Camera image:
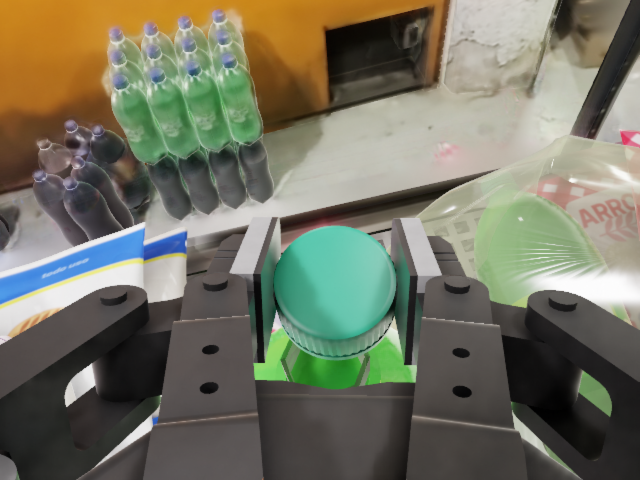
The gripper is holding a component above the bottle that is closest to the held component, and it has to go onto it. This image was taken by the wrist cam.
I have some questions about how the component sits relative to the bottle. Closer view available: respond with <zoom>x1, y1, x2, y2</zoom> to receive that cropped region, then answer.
<zoom>220, 150, 500, 430</zoom>
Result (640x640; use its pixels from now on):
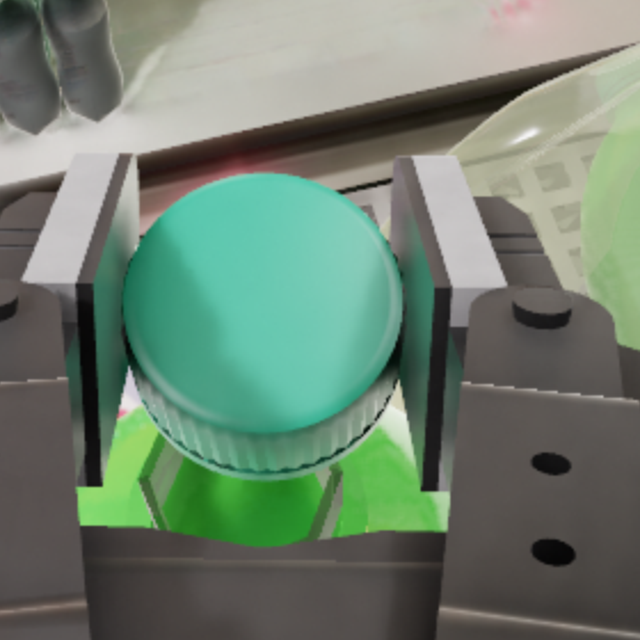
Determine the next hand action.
Tilt the component's rear end 6° away from the viewer, pivoting on its lower end. Shift the component 5 mm to the left and 7 mm toward the viewer. Then slide it straight on.
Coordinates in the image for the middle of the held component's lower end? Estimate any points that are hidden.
(265, 347)
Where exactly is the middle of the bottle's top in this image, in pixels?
(240, 474)
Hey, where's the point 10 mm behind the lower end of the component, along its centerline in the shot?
(263, 316)
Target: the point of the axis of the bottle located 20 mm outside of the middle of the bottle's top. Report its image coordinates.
(230, 410)
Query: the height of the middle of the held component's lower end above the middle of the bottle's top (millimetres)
21
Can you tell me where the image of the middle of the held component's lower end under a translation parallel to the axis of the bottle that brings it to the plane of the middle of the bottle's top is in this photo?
(272, 420)
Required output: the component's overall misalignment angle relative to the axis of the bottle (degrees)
6
